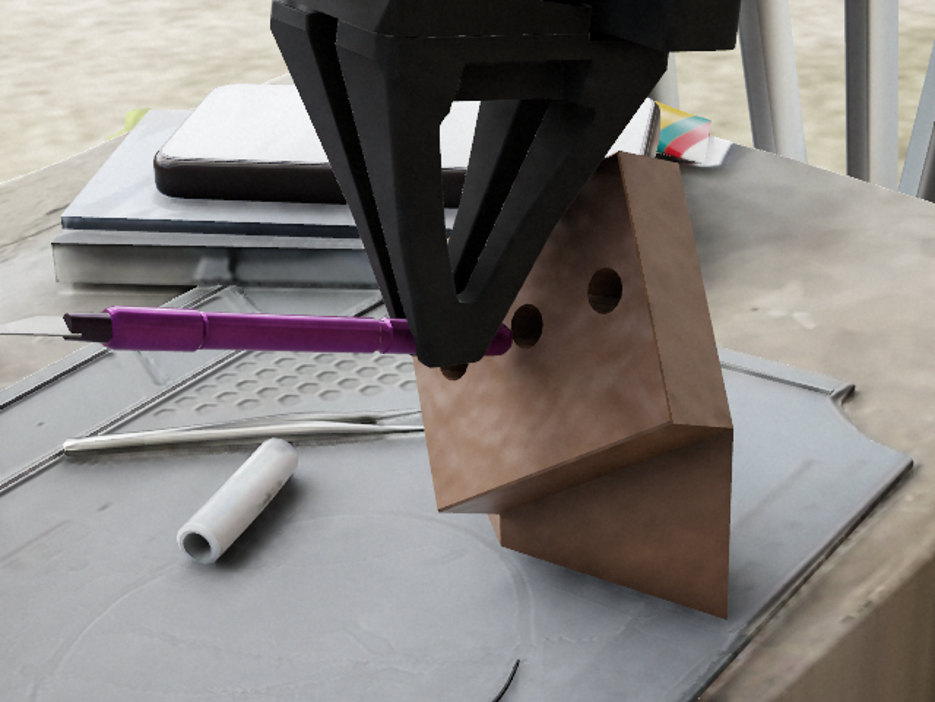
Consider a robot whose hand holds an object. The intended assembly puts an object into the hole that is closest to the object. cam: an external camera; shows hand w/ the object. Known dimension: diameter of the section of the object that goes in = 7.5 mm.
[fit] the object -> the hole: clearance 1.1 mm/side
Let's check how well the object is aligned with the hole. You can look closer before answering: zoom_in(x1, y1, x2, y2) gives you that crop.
zoom_in(450, 280, 600, 430)
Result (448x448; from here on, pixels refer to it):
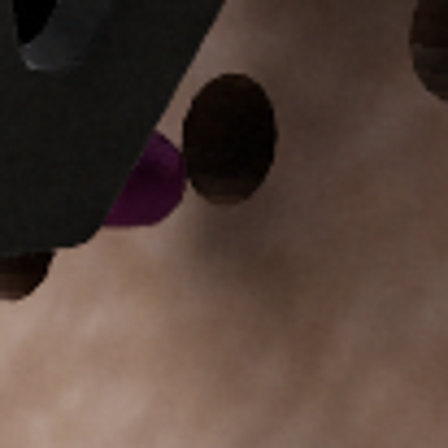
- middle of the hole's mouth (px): x=228, y=139
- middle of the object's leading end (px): x=165, y=178
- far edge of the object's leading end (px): x=137, y=174
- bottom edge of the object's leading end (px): x=162, y=227
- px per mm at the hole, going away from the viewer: 9.8
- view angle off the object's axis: 54°
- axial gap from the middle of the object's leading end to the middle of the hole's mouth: 2.9 mm
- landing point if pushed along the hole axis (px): x=193, y=181
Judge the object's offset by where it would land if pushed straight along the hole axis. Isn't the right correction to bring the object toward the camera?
Yes
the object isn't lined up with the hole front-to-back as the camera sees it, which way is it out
back, away from the camera
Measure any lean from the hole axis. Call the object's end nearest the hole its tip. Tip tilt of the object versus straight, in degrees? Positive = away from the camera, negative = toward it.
-9°
